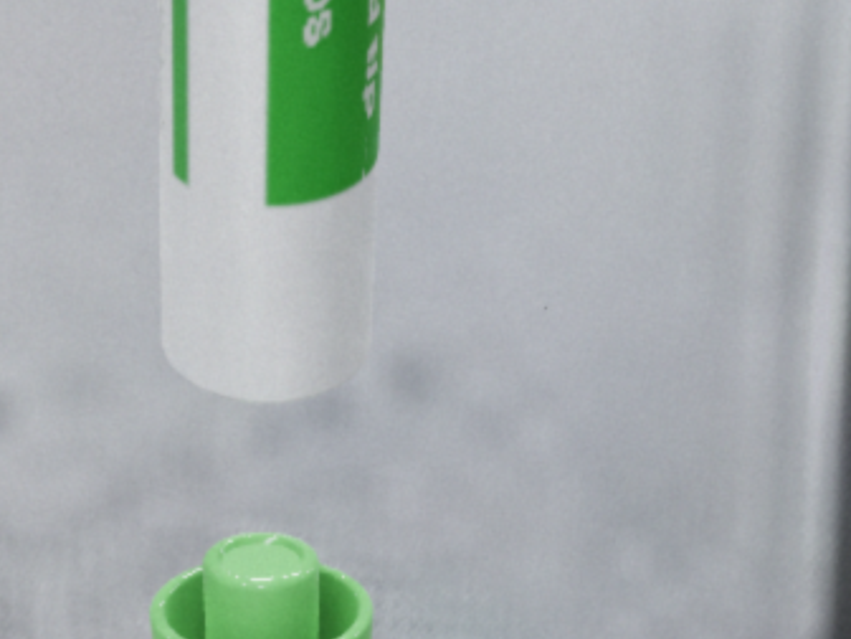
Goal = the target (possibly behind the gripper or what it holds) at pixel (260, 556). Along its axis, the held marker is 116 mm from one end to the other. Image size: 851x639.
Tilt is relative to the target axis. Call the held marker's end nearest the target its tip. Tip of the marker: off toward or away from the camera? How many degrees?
Away, 11°

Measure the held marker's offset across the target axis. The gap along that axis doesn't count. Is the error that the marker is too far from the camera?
Yes

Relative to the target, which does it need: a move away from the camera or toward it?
toward

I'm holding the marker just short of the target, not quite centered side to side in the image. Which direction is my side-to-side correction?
Leftward.

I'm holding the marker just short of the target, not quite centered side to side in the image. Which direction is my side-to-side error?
Rightward.
